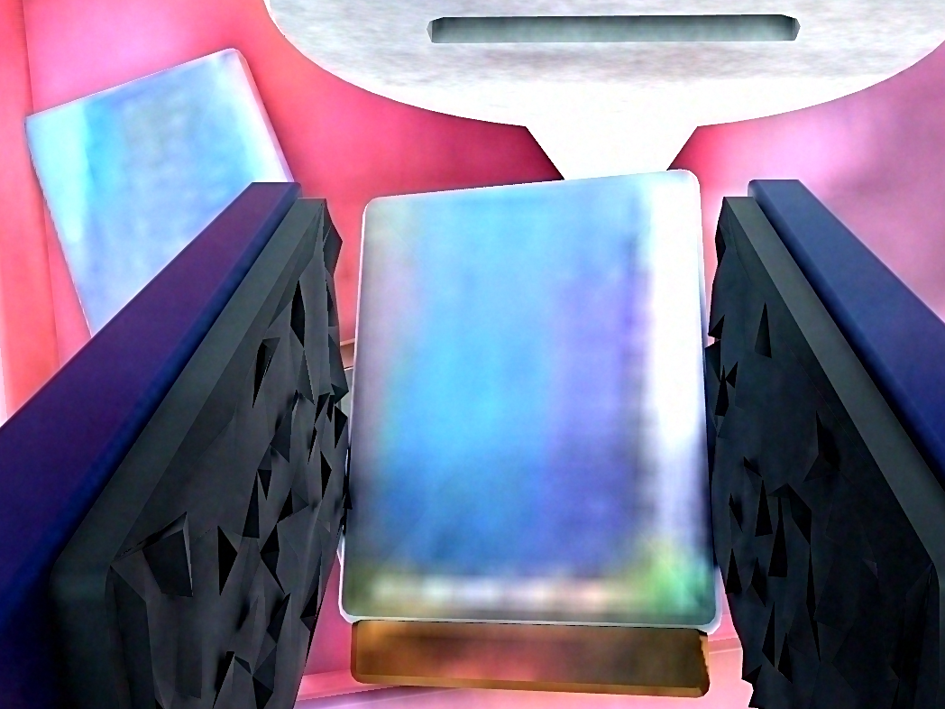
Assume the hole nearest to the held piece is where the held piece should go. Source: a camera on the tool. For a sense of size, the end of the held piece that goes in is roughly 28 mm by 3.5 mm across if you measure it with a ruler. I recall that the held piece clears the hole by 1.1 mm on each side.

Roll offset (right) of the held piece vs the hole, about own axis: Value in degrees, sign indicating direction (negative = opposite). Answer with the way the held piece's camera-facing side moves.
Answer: -3.0

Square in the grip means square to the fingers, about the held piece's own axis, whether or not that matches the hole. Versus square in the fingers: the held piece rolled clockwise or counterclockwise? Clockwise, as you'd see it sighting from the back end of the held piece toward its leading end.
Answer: counterclockwise

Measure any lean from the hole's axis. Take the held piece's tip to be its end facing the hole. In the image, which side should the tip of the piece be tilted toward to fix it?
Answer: Right

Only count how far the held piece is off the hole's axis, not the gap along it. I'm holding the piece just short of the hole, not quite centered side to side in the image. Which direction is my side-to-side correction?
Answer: Rightward.

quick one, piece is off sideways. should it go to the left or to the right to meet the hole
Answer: to the right

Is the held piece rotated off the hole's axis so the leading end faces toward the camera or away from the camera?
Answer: away

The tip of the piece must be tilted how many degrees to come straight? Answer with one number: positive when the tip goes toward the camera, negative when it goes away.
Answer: +11.1°

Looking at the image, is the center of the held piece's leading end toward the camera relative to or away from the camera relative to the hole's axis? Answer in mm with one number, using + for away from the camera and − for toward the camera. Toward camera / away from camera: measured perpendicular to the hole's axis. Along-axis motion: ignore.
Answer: 2

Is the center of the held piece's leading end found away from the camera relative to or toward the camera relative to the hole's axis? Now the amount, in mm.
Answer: 2 mm away
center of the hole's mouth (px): x=611, y=29
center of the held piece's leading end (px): x=531, y=178
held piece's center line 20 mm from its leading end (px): x=531, y=414
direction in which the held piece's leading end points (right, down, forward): [0.01, -0.95, 0.31]

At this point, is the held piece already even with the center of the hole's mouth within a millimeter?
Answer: no
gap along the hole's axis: 12 mm
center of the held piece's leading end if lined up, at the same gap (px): x=608, y=172
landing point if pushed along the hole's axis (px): x=534, y=38
